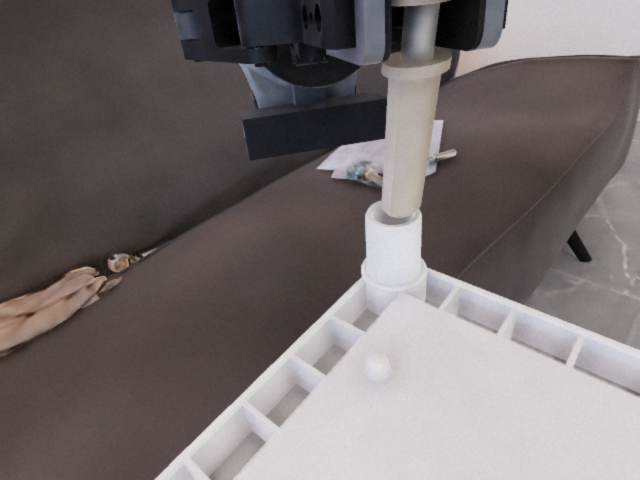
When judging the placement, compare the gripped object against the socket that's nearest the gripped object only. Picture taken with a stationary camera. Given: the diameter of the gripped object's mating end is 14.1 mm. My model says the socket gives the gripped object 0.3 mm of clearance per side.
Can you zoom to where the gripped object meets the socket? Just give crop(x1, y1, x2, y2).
crop(300, 30, 520, 250)
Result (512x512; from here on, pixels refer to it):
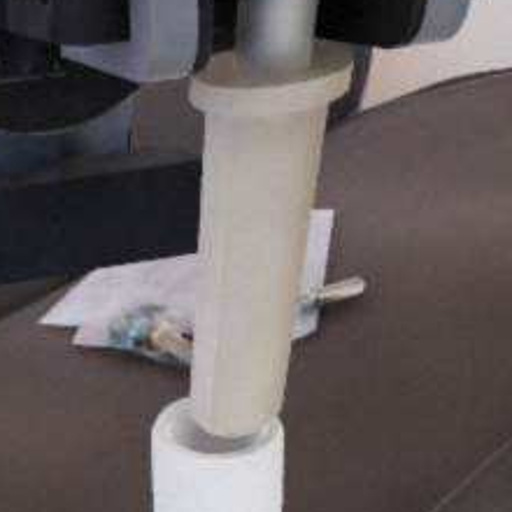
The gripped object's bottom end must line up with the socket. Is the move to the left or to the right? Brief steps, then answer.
Bottom at [233, 418], socket at [216, 424]
Gap along the axis ≈ 3.0 mm
Pushed straight in, it lands at [233, 434]
Its miss has a component of 17.0 px to the right
Scale that way ≈ 6.66 px/mm
Offset = 17.0 / 6.66 = 2.6 mm
Answer: left
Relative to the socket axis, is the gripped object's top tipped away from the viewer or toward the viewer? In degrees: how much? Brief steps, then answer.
Bottom at [233, 418]
50 mm back along its center line: [253, 73]
If it were straight, that would be at [235, 64]
The difference has a component of 8.5 px toward the viewer
At about 2.28 px/mm, that's 8.5 / 2.28 = 3.7 mm
Its top leans asin(3.7 / 50) = 4° that way, so its bottom points away from the viewer
Answer: 4° toward
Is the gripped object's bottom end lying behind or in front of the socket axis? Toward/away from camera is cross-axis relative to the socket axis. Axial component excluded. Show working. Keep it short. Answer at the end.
Bottom at [233, 418], socket at [216, 424]
Gap along the axis ≈ 3.0 mm
Pushed straight in, it lands at [233, 434]
Its miss has a component of 10.6 px toward the viewer
Scale that way ≈ 3.65 px/mm
Offset = 10.6 / 3.65 = 2.9 mm
Answer: in front
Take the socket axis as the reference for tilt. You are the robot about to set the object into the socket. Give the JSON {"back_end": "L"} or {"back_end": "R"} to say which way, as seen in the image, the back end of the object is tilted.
{"back_end": "R"}
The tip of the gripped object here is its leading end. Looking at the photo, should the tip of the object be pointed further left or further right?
It should be pointed further right.
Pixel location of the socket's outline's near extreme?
[216, 452]
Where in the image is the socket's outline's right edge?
[267, 423]
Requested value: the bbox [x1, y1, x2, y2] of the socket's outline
[167, 397, 267, 452]
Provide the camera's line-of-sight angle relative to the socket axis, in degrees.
56
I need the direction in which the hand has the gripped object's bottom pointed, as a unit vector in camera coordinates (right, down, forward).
[0.08, 0.75, 0.66]
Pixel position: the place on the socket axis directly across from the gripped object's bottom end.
[216, 407]
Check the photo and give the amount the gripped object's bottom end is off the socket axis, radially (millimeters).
3.9
